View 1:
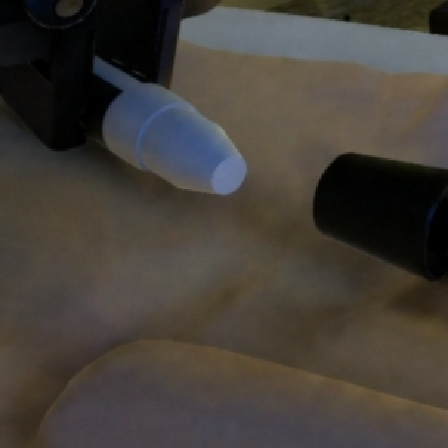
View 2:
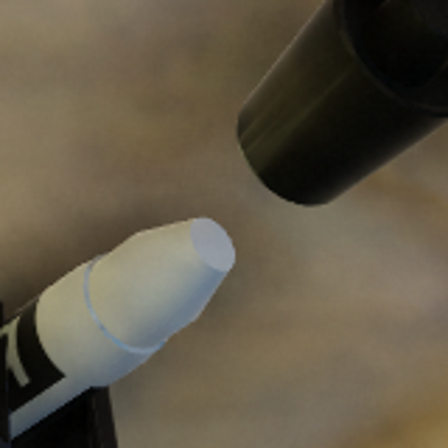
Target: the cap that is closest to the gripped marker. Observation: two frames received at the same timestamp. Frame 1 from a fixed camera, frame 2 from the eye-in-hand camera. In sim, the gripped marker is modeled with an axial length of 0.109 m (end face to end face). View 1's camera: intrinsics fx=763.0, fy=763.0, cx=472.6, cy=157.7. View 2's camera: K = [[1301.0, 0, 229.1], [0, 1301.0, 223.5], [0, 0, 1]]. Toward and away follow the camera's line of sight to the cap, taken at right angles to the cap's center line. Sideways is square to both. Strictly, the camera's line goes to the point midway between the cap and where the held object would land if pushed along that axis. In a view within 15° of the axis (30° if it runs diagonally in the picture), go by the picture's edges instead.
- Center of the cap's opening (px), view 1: x=339, y=194
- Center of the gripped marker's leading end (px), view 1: x=229, y=175
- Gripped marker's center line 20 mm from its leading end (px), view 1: x=166, y=136
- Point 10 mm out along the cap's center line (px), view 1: x=294, y=181
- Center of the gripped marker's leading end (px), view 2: x=212, y=243
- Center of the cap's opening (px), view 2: x=290, y=150
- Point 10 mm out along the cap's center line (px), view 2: x=246, y=191
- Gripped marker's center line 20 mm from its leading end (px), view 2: x=119, y=308
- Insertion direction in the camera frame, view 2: [0.52, -0.48, -0.71]
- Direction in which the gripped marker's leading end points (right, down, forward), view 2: [0.67, -0.47, -0.57]
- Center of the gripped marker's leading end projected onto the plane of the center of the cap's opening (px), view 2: x=311, y=153
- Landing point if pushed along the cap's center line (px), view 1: x=330, y=206

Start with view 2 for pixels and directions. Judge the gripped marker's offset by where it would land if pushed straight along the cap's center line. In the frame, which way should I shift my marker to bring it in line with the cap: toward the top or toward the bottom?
top

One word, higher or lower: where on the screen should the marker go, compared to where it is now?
higher

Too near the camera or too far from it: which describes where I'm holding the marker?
Too far from it.

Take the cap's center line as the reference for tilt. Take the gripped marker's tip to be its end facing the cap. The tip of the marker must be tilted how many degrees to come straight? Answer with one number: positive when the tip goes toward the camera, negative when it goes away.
+10°

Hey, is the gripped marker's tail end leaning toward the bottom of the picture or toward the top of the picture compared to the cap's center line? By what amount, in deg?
6° up

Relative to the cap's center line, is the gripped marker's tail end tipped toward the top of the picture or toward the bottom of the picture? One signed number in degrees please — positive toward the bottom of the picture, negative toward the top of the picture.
-6
